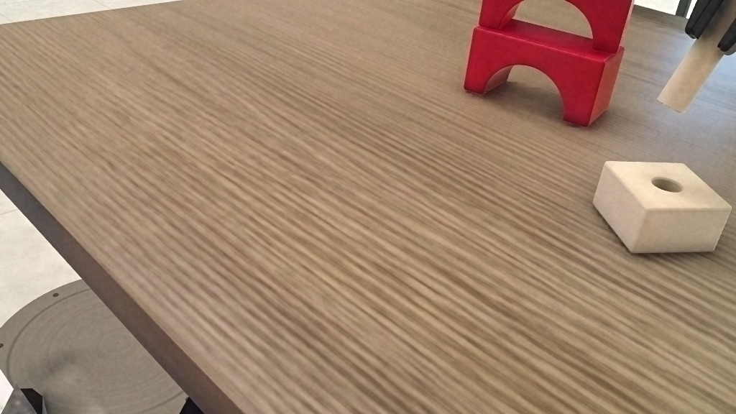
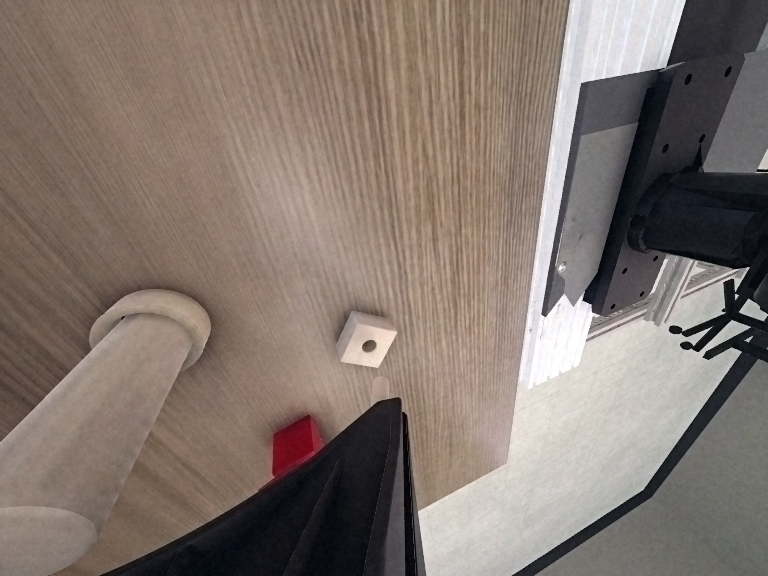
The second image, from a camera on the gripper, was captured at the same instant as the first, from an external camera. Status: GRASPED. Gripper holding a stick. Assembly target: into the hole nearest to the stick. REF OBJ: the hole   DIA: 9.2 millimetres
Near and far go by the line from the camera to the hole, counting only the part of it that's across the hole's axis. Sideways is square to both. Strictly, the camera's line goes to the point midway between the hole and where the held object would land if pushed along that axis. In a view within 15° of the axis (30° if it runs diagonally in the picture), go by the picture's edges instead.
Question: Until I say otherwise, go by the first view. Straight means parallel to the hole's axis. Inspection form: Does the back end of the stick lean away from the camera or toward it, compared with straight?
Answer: The back end leans 16° away from the camera.
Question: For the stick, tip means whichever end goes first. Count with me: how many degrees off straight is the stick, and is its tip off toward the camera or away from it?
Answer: 16 degrees, toward the camera.
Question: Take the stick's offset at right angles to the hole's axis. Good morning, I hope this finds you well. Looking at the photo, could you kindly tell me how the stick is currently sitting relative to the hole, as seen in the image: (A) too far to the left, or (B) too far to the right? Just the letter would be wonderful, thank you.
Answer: A
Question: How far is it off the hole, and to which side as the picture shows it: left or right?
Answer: 6.8 mm to the left
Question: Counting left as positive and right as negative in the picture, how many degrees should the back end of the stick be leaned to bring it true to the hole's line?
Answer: 14°
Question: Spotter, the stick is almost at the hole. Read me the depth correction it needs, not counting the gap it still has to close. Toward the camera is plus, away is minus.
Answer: +3.8 mm
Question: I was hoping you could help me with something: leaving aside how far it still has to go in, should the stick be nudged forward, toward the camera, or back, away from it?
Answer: forward
